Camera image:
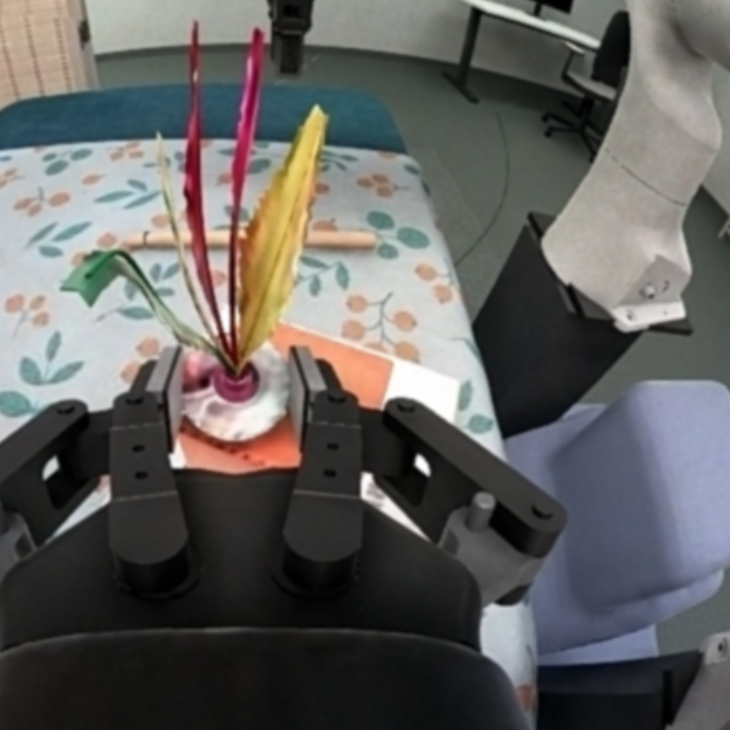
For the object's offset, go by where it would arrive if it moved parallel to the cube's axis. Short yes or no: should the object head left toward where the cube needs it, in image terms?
No
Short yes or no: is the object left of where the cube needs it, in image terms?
Yes
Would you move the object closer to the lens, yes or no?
No
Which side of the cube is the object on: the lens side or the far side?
the lens side
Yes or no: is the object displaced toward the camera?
Yes
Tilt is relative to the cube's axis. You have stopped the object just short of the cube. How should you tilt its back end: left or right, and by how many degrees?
Left, 1.7°
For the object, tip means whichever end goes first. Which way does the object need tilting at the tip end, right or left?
Right
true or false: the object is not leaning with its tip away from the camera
false
